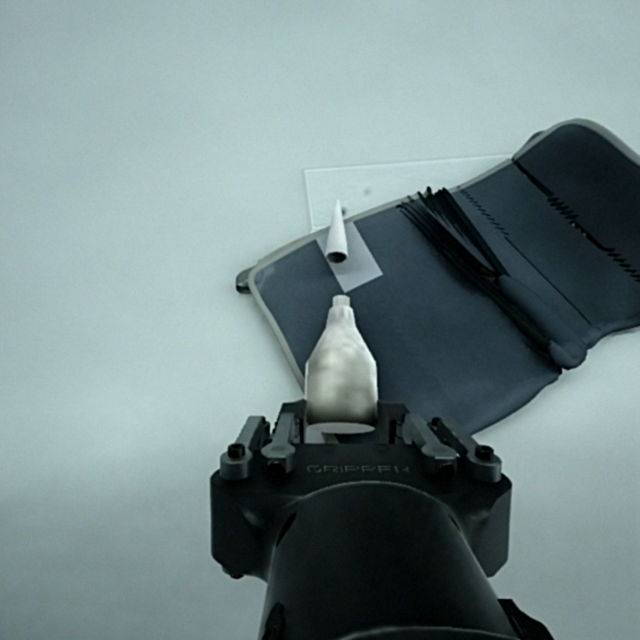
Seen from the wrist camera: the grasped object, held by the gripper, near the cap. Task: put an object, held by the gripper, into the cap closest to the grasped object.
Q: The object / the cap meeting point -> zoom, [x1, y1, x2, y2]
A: [260, 230, 390, 360]
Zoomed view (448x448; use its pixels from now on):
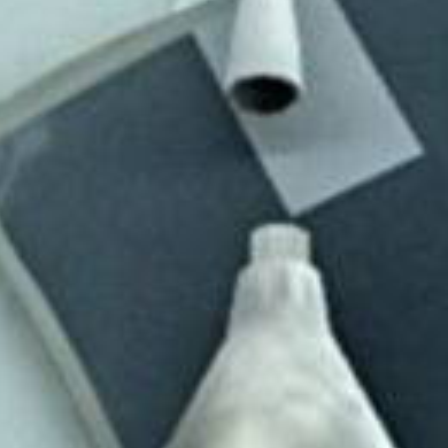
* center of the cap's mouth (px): [264, 95]
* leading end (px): [279, 238]
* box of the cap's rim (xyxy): [232, 77, 296, 112]
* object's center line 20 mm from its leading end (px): [279, 330]
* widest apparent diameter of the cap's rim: 64 px
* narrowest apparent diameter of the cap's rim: 35 px
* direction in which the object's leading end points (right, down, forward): [0.03, -0.90, 0.43]
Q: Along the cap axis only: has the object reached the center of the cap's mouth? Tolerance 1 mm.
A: no
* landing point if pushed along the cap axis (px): [281, 94]
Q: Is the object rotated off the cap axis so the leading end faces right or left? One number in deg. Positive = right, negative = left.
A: 0
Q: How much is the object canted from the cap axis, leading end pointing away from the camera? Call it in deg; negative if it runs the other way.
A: 2
